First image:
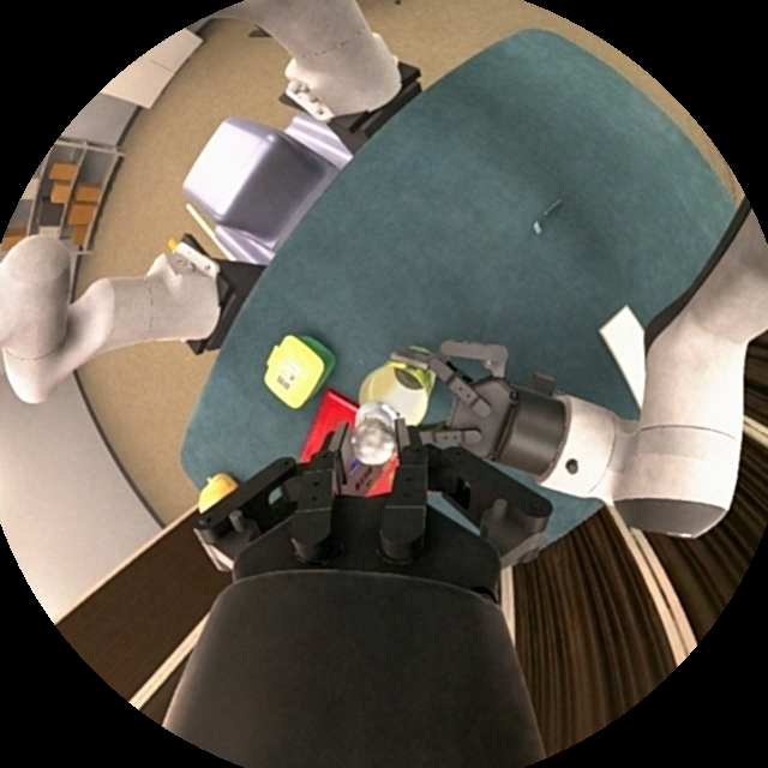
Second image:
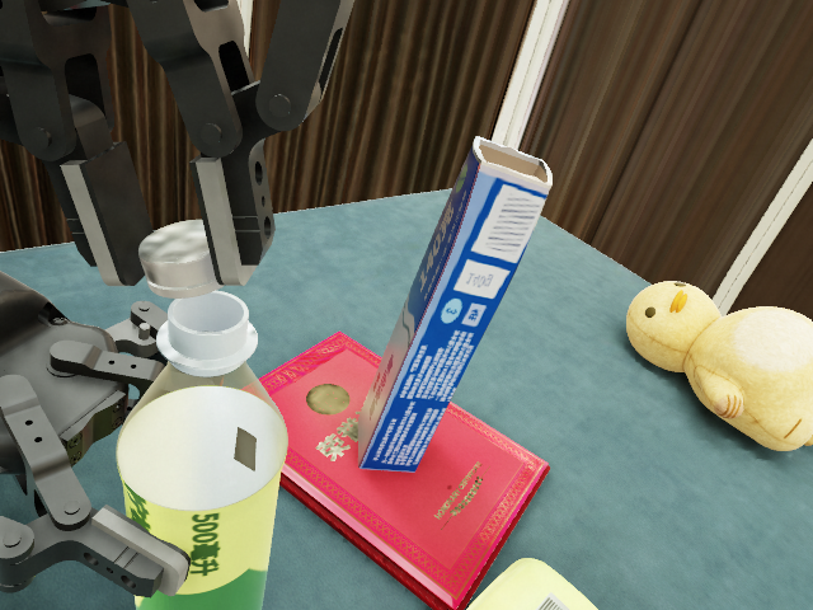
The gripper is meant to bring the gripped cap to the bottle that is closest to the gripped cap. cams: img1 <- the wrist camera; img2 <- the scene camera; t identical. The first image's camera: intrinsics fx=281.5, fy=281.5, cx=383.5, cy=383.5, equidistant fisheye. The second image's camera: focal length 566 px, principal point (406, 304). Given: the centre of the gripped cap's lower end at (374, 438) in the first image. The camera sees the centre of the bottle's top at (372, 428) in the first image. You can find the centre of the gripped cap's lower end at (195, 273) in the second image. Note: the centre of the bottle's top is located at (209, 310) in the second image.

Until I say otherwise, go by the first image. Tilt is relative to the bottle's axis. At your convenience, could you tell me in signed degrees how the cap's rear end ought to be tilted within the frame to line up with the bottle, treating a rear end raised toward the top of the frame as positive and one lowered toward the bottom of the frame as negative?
-3°
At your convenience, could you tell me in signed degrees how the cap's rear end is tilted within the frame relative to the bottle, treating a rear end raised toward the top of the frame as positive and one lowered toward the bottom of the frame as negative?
+3°
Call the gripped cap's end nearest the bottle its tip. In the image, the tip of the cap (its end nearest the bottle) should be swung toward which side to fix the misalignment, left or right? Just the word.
right
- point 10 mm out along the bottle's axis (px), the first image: (367, 435)
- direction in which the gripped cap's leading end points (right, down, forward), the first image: [0.00, -0.20, 0.98]
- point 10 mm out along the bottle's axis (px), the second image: (209, 285)
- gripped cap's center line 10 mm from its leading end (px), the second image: (186, 245)
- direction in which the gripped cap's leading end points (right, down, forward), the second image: [0.05, 0.81, 0.58]
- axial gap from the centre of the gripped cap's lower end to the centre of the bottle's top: 12.6 mm
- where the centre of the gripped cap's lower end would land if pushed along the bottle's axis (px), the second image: (195, 305)
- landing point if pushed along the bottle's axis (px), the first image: (379, 430)
